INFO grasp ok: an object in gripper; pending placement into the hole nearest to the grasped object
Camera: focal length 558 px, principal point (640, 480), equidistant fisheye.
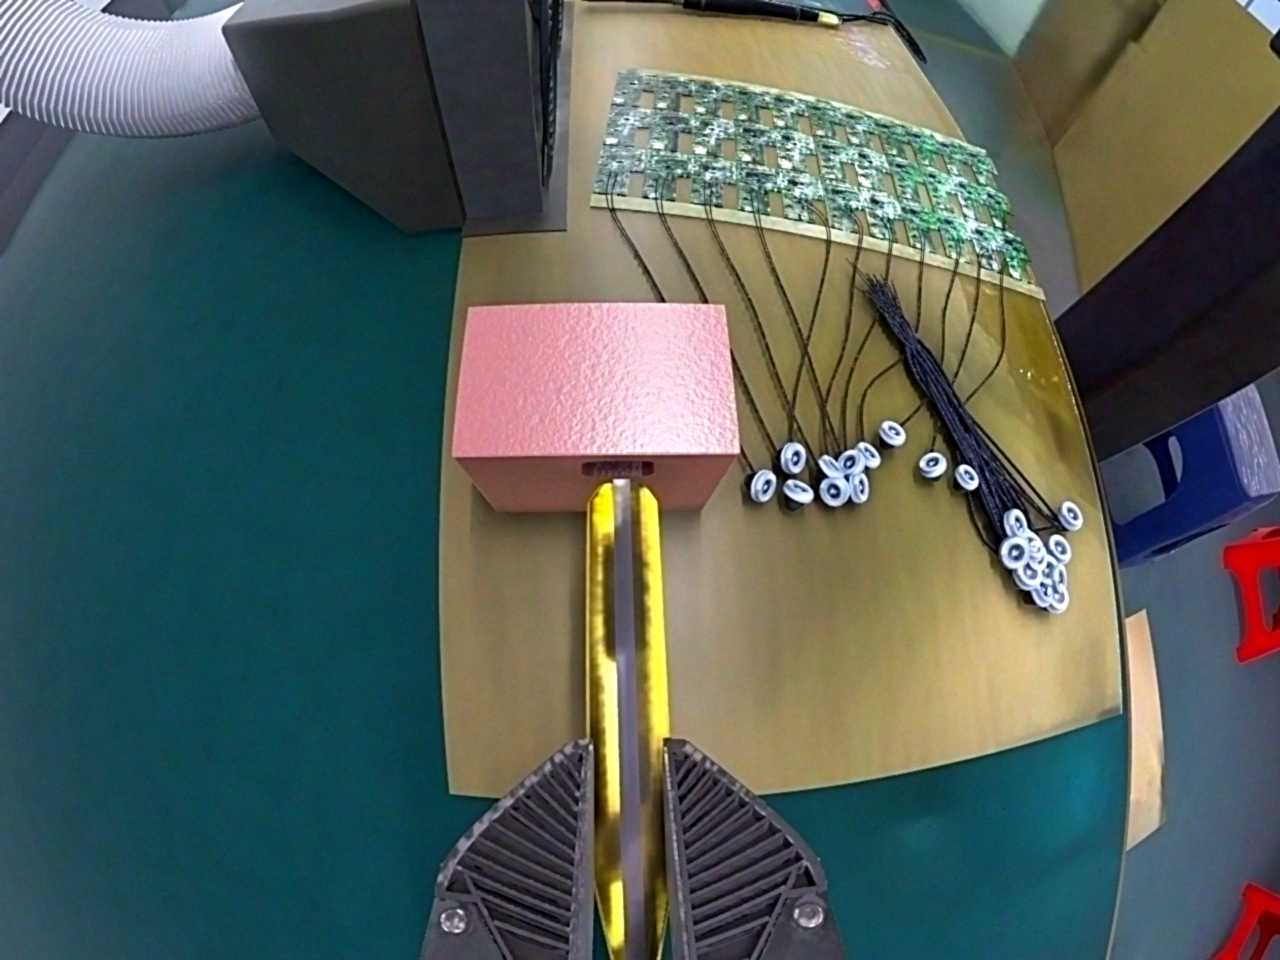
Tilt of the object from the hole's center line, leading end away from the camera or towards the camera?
away
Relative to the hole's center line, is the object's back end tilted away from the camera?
no
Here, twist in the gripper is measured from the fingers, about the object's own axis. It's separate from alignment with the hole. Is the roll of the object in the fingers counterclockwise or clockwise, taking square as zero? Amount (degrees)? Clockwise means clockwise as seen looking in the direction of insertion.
counterclockwise, 1°
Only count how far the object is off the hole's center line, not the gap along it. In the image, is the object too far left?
No
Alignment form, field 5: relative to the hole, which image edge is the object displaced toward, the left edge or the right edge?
Right edge
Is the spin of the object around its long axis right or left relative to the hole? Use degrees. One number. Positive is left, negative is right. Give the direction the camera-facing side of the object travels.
+2
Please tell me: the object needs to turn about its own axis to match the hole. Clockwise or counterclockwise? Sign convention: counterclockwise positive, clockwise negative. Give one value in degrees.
-2
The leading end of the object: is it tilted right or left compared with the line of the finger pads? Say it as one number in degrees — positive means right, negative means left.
-1
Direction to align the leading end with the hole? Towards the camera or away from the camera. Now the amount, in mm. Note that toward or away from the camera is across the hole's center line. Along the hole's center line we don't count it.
away, 5.0 mm
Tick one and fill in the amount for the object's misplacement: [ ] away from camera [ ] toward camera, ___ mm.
Toward camera, 5.0 mm
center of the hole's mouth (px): (618, 468)
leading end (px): (622, 490)
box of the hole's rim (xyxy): [580, 460, 656, 476]
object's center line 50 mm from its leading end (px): (626, 669)
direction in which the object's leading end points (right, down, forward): [-0.03, -0.85, 0.53]
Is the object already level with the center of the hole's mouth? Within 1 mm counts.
no
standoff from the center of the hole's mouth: 8.0 mm
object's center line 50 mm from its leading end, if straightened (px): (626, 674)
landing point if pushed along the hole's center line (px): (621, 463)
